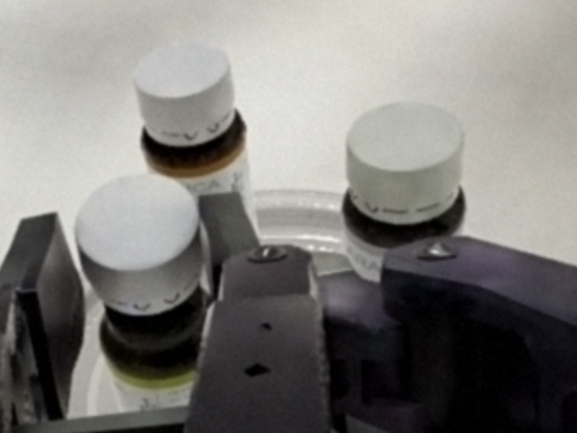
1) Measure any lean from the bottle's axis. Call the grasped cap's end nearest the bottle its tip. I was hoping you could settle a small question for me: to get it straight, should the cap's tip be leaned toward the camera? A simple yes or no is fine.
Yes
